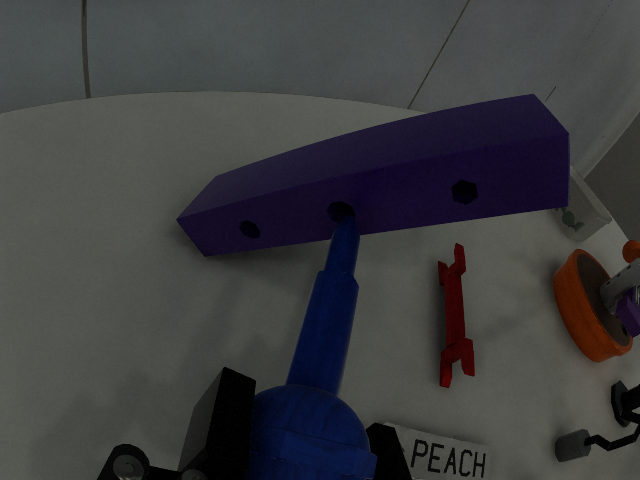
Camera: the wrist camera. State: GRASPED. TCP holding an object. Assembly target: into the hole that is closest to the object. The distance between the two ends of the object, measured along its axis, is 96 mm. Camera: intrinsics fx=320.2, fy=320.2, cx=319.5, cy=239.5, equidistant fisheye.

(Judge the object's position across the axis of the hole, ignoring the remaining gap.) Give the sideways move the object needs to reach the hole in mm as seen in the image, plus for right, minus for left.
-3.8 mm

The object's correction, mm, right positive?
-3.8 mm

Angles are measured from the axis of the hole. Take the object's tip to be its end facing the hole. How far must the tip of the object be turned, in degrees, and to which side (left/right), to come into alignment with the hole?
5.4 degrees, right

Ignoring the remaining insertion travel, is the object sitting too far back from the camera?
No.
